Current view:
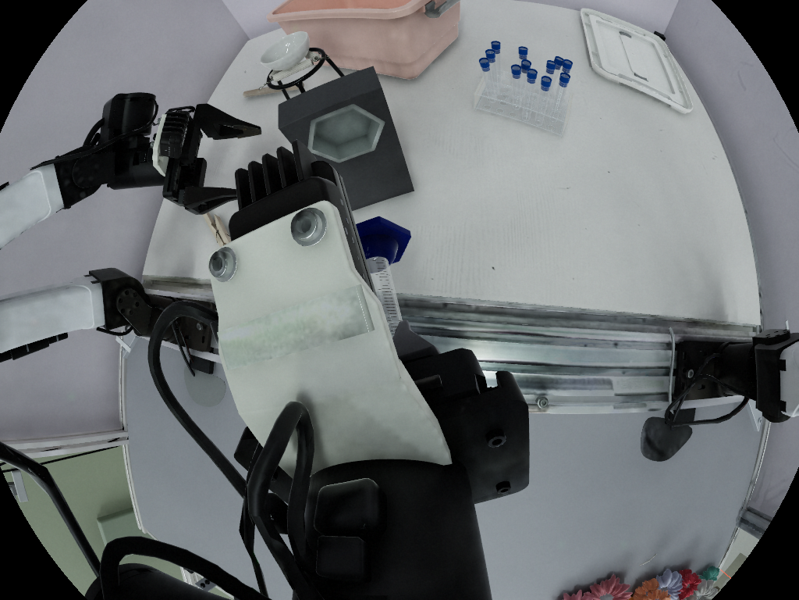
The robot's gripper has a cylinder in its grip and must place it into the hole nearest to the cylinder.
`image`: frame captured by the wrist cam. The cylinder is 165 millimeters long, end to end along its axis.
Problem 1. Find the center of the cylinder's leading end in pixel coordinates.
(369, 244)
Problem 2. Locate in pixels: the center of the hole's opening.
(345, 135)
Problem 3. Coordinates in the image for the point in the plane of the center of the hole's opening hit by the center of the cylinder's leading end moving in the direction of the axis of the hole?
(345, 135)
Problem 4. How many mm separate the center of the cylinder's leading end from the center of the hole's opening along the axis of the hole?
109.3 mm
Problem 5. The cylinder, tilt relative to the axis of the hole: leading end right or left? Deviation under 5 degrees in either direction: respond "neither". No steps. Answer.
neither
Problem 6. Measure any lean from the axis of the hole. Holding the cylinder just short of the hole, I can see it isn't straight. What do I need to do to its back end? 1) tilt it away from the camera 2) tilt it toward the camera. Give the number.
1
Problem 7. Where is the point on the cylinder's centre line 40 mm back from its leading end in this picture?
(380, 294)
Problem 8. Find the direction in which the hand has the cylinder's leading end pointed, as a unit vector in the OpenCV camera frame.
[-0.22, -0.89, 0.40]
